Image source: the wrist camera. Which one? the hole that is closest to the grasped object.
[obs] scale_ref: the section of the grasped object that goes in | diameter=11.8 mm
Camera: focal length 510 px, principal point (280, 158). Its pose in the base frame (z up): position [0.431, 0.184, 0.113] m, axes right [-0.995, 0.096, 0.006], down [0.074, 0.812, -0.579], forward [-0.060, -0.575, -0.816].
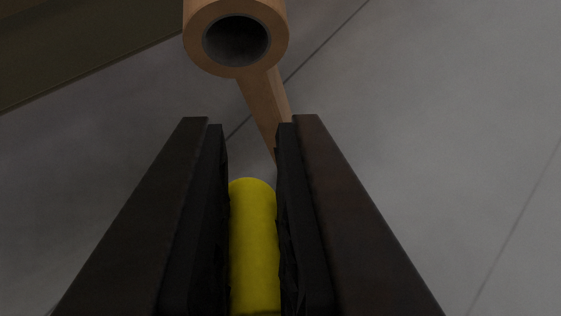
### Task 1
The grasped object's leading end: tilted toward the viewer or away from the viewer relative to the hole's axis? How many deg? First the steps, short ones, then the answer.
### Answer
If it were straight, the grasped object would be seen about 57° from end-on
It's seen about 60° from end-on
Its back end leans 60 - 57 = 3° away from the viewer, so its leading end points toward the viewer
Answer: toward, 3 deg
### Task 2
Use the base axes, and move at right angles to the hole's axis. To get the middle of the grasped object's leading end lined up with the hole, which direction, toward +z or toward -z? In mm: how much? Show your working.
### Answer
Move to the right ≈ 0.2 mm, along [-1.00, 0.00, -0.01]
Move away from the viewer ≈ -3.7 mm, along [0.01, 0.00, -1.00]
z: 0.2 × -0.01 + -3.7 × -1.0 = 3.7 mm
Answer: +z, 3.7 mm
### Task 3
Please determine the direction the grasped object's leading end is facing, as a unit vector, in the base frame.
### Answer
[0.03, -1.00, 0.05]
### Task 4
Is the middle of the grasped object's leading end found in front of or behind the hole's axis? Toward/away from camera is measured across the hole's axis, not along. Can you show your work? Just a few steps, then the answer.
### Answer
Leading end at (244, 181), hole at (236, 41)
Gap along the axis ≈ 30.9 mm
Pushed straight in, it lands at (236, 55)
Its miss has a component of 13.9 px away from the viewer
Scale that way ≈ 3.73 px/mm
Offset = 13.9 / 3.73 = 3.7 mm
Answer: behind
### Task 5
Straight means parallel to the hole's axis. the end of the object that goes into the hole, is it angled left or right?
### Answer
left
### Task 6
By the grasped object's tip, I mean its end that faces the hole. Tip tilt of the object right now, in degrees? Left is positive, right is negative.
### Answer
+2°
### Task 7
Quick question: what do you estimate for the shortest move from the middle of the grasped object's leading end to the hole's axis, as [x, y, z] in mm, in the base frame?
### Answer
[-0.3, 0.0, 3.7]
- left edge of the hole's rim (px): (204, 43)
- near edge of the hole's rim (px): (235, 15)
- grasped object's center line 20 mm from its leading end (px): (256, 297)
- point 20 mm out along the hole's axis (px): (242, 118)
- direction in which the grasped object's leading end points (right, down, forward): [-0.12, -0.84, 0.53]
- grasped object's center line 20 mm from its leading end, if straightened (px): (252, 295)
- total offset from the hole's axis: 3.7 mm
